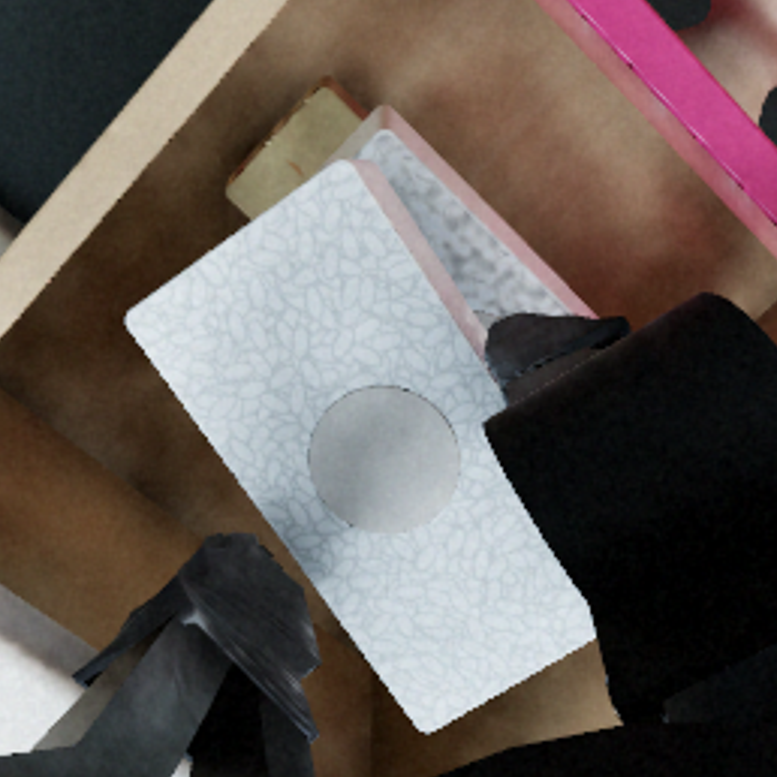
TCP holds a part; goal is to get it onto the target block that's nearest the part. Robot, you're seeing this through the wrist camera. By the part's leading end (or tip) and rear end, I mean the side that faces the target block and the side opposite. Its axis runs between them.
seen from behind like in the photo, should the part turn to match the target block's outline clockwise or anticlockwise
anticlockwise

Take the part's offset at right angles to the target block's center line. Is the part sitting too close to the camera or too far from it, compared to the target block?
Too far

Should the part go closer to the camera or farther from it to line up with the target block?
Closer

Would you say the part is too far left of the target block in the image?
Yes

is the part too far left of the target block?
yes

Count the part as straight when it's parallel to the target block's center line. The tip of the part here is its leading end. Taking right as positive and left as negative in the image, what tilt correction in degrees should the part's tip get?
-7°

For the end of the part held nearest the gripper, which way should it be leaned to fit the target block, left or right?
right

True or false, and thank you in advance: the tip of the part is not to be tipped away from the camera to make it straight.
True
